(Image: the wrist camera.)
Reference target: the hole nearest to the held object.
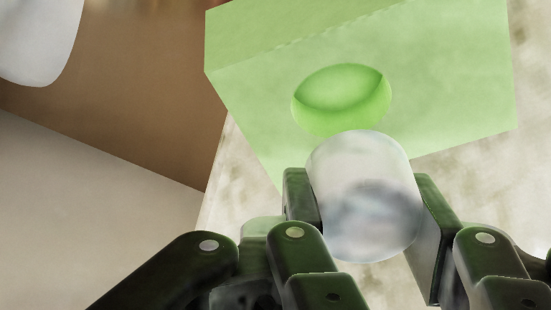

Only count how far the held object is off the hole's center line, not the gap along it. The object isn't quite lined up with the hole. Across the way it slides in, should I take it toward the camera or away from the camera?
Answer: toward
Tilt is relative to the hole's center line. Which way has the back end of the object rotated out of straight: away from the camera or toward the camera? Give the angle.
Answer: Toward the camera, 11.7°
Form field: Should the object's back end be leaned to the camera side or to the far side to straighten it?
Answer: The back end should be leaned 11.7° to the far side.
